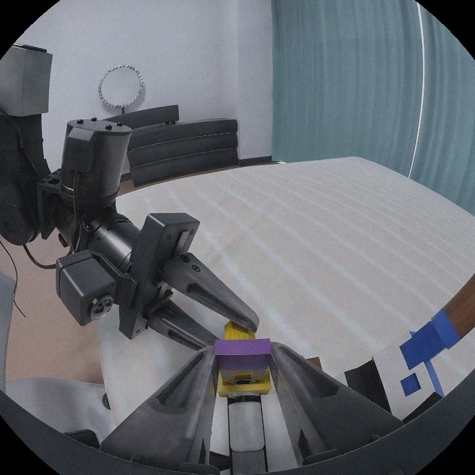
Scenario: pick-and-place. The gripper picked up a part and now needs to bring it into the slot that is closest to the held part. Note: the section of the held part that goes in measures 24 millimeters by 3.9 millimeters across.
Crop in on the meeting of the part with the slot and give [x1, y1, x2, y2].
[200, 320, 300, 420]
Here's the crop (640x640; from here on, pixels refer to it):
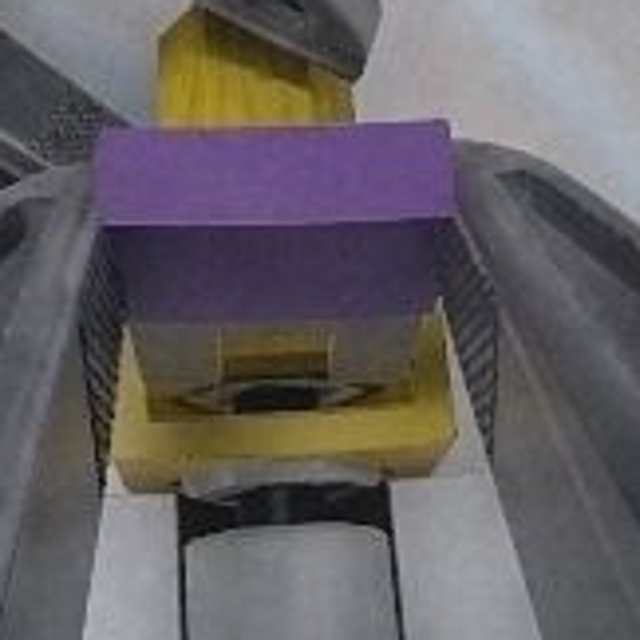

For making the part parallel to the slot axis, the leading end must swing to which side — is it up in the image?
yes

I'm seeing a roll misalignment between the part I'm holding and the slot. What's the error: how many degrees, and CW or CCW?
2° CW

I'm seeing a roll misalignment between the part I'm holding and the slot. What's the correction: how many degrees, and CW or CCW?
2° CCW

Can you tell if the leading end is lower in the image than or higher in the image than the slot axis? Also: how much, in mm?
higher, 0.3 mm

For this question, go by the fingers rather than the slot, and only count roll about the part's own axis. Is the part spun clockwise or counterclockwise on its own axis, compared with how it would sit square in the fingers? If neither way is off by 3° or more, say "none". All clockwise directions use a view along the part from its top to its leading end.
none
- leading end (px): (275, 376)
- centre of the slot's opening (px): (279, 385)
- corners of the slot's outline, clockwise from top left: (146, 359), (408, 345), (415, 405), (147, 421)
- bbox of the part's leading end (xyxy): [152, 358, 398, 390]
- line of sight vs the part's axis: 19°
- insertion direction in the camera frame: [0.01, 0.81, 0.59]

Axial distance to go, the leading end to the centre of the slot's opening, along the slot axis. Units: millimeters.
Can't tell exactly from nearly end-on: roughly 0 to 8 mm. A look from the side would help.
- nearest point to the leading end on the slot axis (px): (280, 379)
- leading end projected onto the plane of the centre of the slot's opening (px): (275, 382)
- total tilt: 5°
